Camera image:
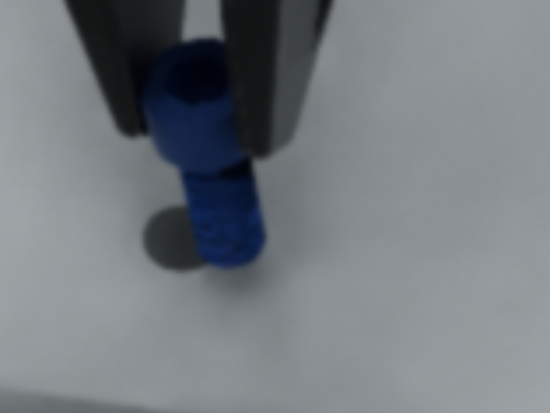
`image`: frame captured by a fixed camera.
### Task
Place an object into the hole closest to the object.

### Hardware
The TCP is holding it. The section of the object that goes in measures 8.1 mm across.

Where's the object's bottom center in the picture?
(231, 243)
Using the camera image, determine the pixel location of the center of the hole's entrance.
(181, 238)
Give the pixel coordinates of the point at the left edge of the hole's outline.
(143, 236)
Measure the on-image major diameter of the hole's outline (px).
77
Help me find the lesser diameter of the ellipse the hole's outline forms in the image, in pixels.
64
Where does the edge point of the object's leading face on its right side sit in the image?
(267, 241)
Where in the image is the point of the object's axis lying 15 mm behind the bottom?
(214, 159)
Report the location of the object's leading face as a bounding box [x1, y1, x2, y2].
[196, 216, 266, 271]
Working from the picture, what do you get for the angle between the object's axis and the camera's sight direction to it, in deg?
39
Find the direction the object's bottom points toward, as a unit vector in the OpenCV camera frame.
[0.11, 0.68, 0.72]
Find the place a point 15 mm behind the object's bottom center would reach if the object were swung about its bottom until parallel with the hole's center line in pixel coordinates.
(236, 170)
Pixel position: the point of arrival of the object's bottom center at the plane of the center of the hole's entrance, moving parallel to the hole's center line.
(231, 255)
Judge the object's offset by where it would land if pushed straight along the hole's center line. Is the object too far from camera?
No
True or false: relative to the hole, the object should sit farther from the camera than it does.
True
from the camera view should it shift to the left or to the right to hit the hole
to the left
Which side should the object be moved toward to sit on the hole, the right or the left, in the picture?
left
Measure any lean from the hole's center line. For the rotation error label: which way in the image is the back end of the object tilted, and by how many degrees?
Left, 9°
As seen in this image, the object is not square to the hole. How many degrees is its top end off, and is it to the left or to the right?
9 degrees, to the left
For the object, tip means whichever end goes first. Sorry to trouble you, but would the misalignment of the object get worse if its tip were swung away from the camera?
No
